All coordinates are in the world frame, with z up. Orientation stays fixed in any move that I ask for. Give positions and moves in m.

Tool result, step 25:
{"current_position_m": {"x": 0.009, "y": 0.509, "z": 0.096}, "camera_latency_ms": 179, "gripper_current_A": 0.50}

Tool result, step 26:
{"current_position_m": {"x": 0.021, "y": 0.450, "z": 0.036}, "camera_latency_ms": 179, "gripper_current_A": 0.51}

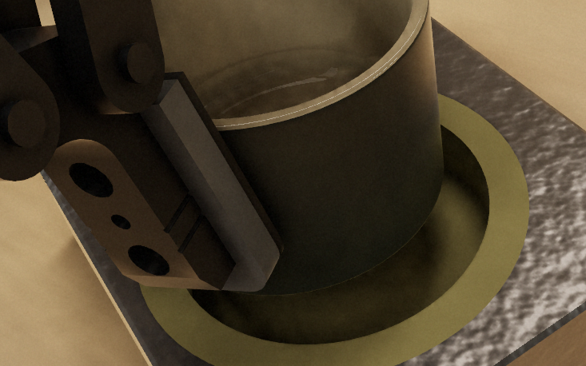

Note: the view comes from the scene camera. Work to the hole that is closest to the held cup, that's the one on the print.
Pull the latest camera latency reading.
179 ms
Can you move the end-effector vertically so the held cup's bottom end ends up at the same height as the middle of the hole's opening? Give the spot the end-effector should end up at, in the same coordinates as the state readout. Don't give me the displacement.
{"x": 0.021, "y": 0.450, "z": 0.034}
